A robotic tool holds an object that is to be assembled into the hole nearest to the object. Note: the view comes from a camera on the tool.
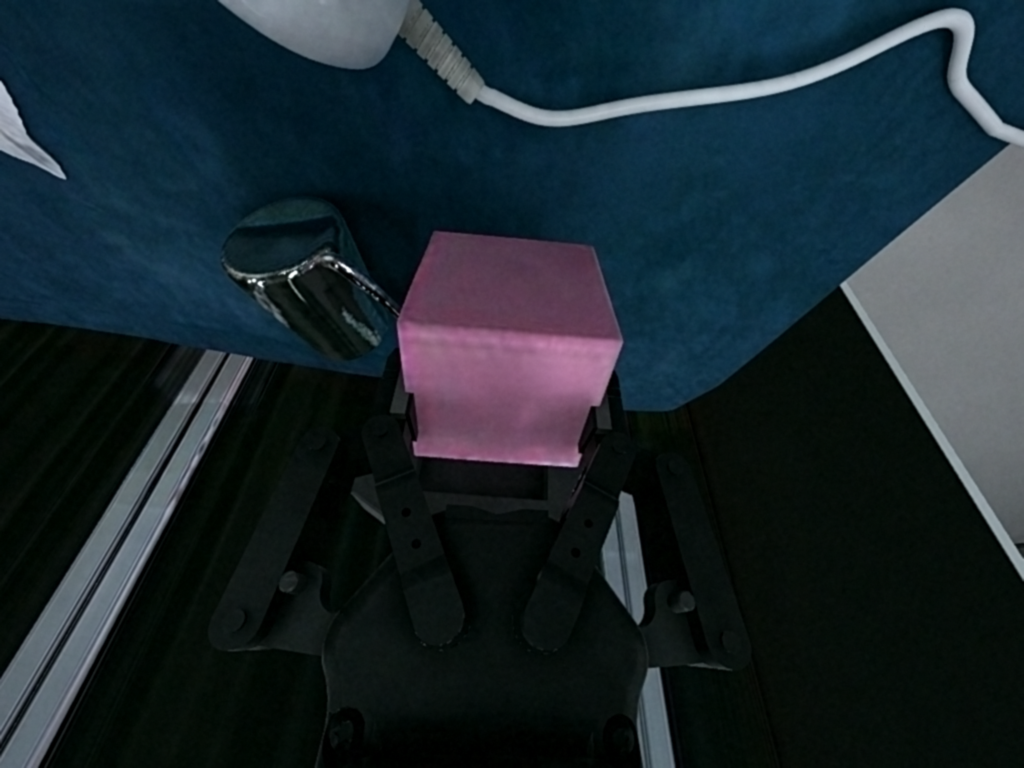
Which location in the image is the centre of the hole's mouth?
(486, 435)
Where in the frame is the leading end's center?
(499, 403)
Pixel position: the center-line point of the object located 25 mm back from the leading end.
(504, 365)
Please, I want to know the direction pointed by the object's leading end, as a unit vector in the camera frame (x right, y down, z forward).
[-0.10, 0.72, 0.69]
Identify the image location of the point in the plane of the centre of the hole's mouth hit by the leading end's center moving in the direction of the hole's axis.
(495, 435)
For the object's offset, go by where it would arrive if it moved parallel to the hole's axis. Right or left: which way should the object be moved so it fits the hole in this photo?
left
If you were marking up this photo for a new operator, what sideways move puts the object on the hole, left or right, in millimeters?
Left, 5.5 mm
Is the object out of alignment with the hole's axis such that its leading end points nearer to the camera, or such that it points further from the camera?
nearer
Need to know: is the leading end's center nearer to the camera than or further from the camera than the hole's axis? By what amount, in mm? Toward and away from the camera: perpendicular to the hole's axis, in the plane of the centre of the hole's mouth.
0.5 mm further
